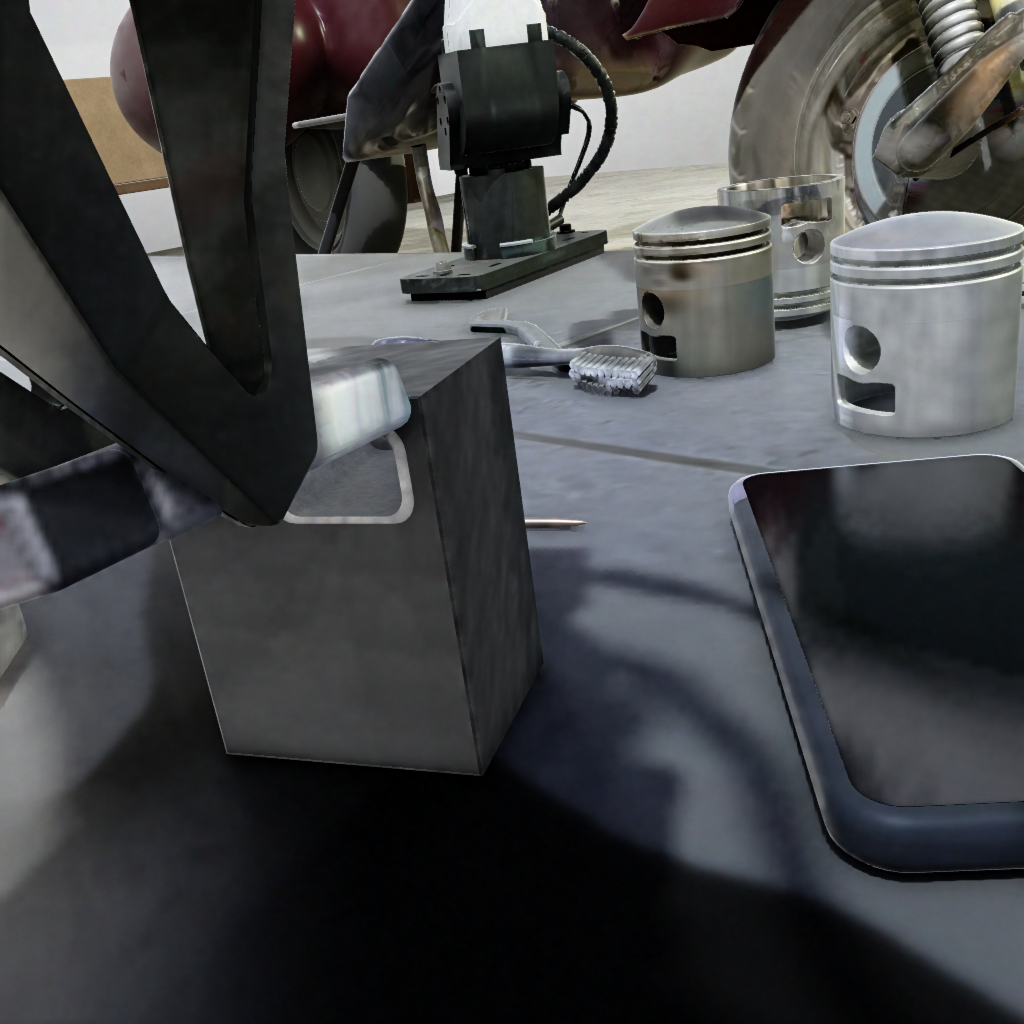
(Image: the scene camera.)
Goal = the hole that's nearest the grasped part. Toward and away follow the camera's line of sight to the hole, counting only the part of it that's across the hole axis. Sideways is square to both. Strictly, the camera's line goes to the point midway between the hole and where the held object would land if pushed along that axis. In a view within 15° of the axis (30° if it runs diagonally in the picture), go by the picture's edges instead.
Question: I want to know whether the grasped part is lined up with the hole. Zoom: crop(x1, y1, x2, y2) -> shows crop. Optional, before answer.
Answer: crop(10, 80, 560, 630)
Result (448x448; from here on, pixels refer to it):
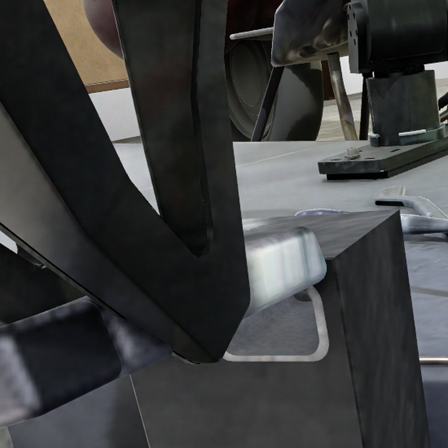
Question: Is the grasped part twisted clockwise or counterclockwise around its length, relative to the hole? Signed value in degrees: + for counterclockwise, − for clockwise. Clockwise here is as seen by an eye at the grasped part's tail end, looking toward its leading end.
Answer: 15
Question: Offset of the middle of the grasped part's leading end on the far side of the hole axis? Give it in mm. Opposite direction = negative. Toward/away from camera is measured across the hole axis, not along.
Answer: -13.9
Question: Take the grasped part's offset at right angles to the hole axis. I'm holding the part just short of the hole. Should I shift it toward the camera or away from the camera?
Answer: I should shift it away from the camera.
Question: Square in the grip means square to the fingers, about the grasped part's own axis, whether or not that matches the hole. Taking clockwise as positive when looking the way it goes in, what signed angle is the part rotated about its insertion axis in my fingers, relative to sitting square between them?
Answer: -14°
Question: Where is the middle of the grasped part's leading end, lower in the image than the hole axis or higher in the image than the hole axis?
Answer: Higher
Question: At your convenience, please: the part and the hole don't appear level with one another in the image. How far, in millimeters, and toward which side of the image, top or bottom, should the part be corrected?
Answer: Toward the bottom, 7.3 mm
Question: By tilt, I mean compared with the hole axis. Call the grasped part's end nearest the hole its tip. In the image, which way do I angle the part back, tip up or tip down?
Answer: Tip up
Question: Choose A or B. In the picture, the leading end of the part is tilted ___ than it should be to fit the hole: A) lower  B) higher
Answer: A
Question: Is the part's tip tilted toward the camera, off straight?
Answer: No.
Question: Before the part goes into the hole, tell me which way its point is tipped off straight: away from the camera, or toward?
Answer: Away
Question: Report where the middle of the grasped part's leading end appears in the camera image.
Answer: (282, 263)
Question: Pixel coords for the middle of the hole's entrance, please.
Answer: (264, 322)
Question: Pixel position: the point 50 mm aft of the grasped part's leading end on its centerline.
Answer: (119, 329)
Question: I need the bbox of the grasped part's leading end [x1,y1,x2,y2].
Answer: [237, 227, 328, 298]
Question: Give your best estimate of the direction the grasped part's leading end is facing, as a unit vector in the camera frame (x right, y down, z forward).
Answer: [0.31, -0.28, 0.91]
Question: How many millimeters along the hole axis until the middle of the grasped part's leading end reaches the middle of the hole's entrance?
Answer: 3.6 mm
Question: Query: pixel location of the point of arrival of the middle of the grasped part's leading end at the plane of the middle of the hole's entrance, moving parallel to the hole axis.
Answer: (290, 258)
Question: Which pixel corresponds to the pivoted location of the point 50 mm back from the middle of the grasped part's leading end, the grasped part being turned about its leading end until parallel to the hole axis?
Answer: (126, 366)
